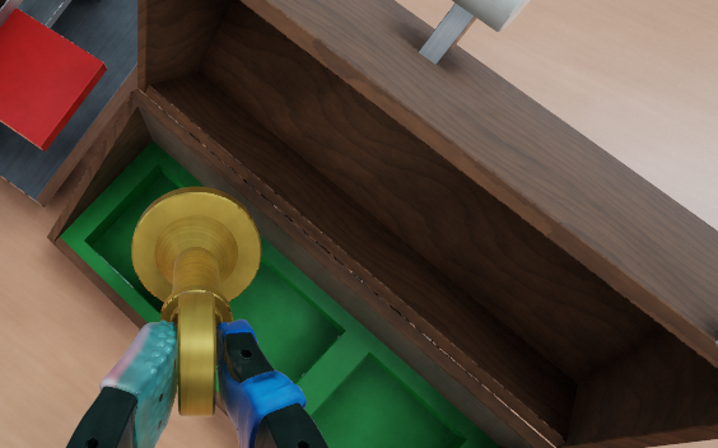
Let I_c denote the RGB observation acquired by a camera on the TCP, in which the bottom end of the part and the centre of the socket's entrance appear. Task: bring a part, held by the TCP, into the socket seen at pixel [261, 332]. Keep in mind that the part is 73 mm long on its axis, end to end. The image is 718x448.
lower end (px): [196, 246]
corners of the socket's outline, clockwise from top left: [258, 251], [346, 330], [265, 417], [179, 334]
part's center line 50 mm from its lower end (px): [196, 332]
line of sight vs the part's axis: 25 degrees
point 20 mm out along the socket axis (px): [262, 328]
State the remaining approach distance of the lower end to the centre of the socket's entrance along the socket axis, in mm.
Can't tell exactly from nearly end-on: roughly 39 to 64 mm. A look from the side would help.
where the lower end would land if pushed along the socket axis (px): [206, 269]
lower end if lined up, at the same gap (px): [262, 322]
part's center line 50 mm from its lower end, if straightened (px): [175, 201]
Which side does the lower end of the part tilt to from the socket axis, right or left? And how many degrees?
left, 4 degrees
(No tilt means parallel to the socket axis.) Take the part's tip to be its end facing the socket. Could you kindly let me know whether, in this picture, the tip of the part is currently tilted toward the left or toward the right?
The tip is tilted toward the left.
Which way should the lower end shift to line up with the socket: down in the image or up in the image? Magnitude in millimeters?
down, 24 mm
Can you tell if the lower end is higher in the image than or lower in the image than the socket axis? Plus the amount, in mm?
higher, 24 mm
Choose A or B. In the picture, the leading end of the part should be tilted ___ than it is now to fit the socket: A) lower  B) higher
A
